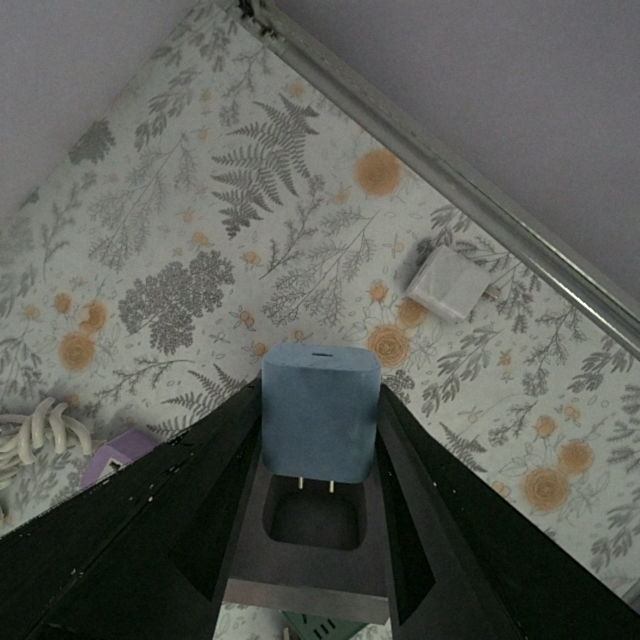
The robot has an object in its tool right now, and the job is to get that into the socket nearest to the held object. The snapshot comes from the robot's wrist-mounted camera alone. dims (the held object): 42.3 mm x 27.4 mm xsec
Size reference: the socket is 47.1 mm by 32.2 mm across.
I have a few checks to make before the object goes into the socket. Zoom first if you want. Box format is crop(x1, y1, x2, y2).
crop(130, 270, 500, 640)
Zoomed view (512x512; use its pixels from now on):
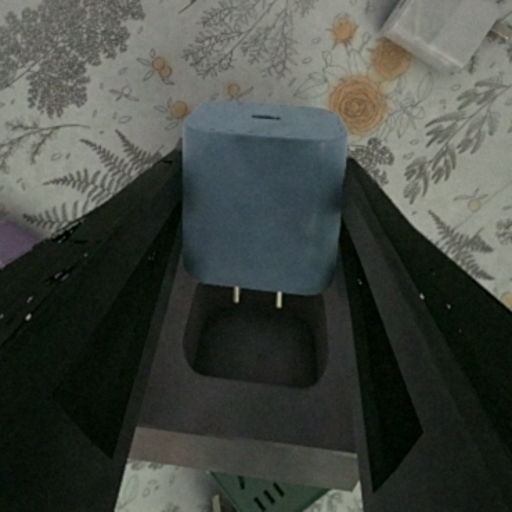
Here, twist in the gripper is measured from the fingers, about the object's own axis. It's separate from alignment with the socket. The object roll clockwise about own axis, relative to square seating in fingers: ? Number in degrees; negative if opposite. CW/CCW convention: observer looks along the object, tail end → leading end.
+1
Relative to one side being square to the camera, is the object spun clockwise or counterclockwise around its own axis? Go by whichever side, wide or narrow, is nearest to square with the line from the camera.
Clockwise
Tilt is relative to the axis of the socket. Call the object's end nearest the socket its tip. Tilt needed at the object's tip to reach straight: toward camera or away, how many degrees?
Away, 18°
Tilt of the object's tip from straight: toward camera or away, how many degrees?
Toward, 18°
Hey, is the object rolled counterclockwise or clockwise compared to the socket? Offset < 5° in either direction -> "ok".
ok
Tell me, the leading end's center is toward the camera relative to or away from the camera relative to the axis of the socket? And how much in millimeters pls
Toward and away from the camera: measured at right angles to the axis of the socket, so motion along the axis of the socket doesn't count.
2.8 mm toward
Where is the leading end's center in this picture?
(258, 297)
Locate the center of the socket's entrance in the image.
(257, 318)
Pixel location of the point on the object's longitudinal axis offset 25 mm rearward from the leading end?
(261, 223)
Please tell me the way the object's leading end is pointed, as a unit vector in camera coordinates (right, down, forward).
[-0.04, 0.98, 0.17]
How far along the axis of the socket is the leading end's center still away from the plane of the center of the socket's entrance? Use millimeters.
19.0 mm
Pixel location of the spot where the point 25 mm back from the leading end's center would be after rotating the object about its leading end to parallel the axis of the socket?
(259, 246)
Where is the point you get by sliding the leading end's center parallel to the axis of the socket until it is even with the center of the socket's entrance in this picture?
(256, 328)
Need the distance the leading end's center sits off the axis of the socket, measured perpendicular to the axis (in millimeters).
2.8
